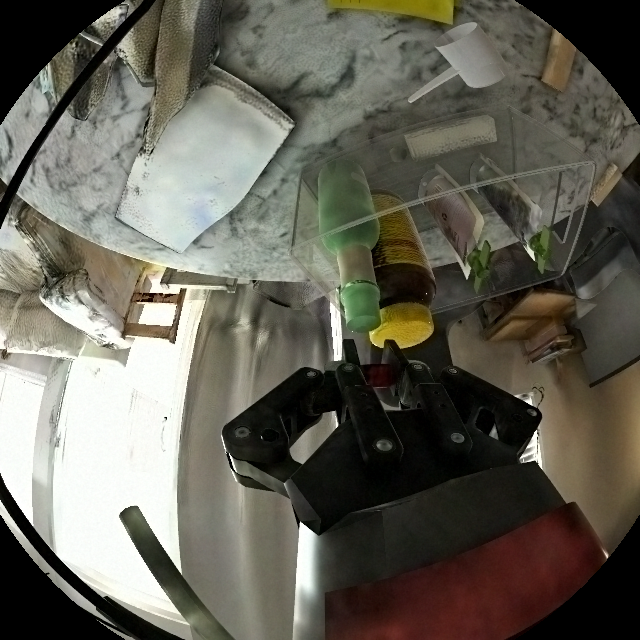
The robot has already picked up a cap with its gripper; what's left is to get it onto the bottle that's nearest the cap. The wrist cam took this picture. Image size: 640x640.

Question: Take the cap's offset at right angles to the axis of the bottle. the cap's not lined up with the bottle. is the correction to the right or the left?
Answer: to the left
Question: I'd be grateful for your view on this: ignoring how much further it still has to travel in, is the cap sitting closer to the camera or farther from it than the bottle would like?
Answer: farther
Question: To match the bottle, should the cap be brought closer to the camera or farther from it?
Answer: Closer
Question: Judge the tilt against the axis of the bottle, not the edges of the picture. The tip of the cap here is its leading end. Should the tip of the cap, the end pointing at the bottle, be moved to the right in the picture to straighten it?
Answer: No
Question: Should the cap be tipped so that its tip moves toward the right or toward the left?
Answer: Its tip should move toward the left.
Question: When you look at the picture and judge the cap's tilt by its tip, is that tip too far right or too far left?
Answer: The tip is too far right.
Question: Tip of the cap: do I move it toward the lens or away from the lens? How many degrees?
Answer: Away from the lens, 14°
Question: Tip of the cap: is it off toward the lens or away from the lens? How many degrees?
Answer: Toward the lens, 14°
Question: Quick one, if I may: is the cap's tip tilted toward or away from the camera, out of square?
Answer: Toward
